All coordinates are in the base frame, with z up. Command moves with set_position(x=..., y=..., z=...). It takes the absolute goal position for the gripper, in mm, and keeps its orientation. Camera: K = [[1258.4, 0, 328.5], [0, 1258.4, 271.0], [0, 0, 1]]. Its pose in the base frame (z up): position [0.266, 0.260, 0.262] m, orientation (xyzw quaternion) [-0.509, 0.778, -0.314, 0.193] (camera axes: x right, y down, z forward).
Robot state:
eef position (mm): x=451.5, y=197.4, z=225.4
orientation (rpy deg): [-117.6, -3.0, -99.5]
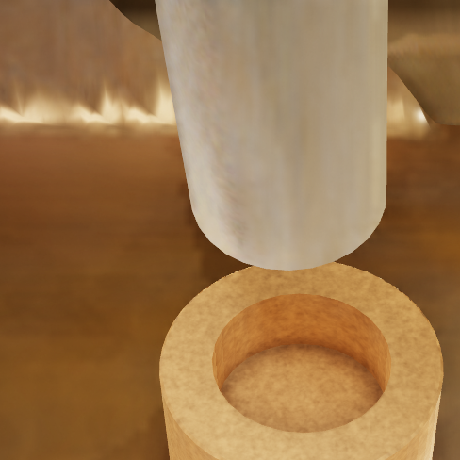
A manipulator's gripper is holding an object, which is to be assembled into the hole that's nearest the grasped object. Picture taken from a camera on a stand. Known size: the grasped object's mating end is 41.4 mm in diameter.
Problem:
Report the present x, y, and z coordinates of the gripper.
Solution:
x=451.5, y=197.4, z=225.4
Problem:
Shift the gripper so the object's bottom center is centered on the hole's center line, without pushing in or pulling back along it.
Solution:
set_position(x=446.8, y=196.2, z=225.4)
